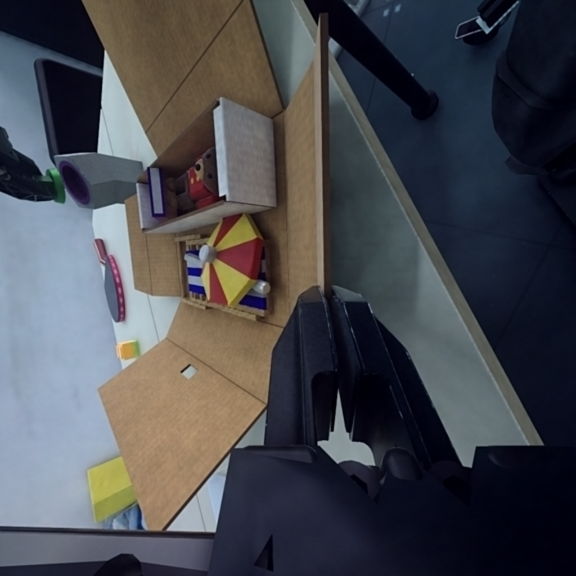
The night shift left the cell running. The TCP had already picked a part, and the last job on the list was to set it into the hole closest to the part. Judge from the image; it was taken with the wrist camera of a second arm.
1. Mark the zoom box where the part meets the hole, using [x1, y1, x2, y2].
[10, 150, 110, 250]
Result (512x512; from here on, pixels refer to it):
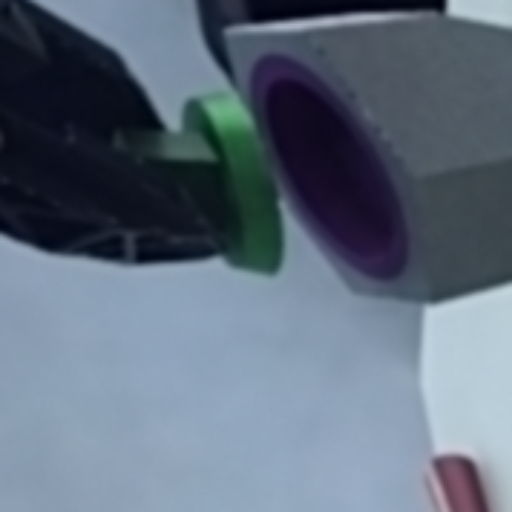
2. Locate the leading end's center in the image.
(251, 186)
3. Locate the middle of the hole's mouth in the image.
(329, 172)
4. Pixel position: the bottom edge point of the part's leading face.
(275, 277)
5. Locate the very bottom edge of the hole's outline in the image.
(376, 260)
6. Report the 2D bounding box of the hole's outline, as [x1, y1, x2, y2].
[265, 77, 393, 260]
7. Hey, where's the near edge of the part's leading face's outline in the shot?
(276, 178)
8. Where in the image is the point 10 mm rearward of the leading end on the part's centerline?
(197, 184)
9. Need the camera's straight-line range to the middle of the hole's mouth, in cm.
45.0 cm
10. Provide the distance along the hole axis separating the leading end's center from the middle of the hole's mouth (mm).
16.7
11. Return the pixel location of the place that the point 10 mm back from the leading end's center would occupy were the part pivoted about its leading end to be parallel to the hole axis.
(204, 195)
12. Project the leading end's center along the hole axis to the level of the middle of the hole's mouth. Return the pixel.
(324, 172)
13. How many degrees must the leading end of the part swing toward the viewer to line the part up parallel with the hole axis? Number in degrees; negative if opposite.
-8
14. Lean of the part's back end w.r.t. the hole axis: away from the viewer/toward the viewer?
away
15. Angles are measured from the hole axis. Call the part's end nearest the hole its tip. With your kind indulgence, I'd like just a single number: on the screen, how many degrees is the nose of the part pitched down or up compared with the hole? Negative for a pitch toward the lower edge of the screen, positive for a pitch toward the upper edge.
-15°
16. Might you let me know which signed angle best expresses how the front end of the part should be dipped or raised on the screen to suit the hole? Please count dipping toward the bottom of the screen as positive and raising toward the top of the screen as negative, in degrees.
-15°
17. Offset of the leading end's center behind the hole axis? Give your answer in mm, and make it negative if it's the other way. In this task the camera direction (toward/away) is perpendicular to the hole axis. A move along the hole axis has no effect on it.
2.5
